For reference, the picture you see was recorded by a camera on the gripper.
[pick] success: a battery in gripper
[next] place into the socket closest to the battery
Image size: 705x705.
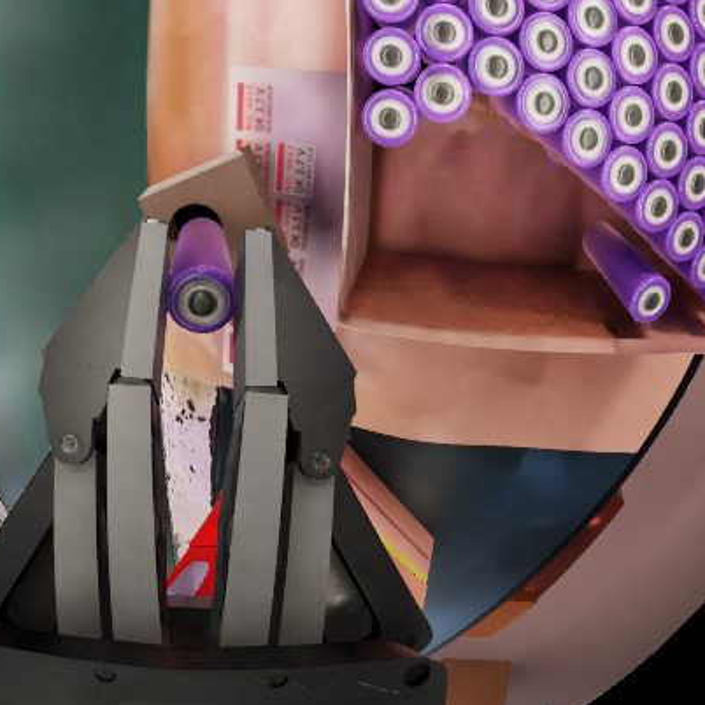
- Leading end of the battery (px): [201, 239]
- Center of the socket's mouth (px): [195, 230]
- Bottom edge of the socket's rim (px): [195, 256]
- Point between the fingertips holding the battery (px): [204, 261]
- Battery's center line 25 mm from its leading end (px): [201, 257]
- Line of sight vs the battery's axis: 14°
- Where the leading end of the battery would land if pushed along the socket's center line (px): [202, 235]
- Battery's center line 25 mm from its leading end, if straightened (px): [201, 258]
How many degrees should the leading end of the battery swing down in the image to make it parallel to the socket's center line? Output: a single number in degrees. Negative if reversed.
-1
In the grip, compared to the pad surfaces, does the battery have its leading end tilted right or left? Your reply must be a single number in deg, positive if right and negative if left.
-1
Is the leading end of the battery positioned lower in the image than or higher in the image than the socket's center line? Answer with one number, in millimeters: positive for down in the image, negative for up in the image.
+2.2
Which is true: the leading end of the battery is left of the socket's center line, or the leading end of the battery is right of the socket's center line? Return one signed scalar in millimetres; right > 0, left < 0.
+2.6
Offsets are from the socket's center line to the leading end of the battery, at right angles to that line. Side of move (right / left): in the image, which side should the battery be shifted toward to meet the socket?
Left
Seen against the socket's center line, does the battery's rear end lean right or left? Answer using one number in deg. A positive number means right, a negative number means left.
0
